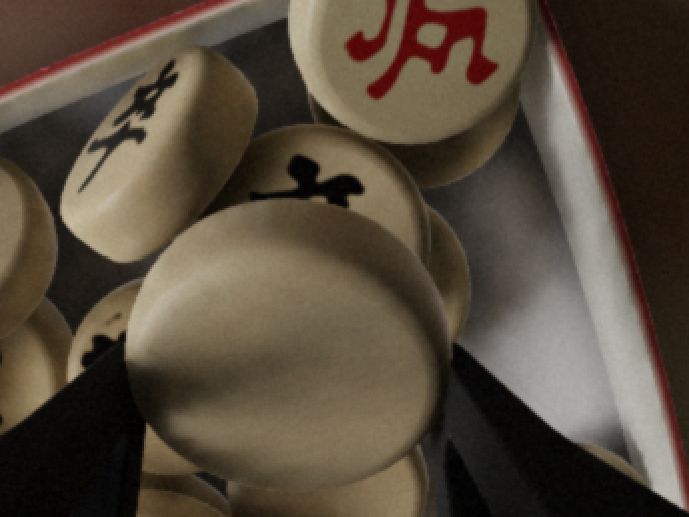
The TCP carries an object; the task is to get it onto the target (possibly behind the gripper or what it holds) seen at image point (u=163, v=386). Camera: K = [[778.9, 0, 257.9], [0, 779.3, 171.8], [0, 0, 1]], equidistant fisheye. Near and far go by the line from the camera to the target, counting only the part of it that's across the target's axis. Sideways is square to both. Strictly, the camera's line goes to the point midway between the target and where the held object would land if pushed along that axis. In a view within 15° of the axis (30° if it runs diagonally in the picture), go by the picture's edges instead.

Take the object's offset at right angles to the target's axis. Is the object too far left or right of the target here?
right
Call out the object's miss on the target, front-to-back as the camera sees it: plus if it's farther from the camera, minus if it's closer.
-34.5 mm
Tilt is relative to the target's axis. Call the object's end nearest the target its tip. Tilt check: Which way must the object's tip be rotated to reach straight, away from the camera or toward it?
The tip must be rotated 23° away from the camera.
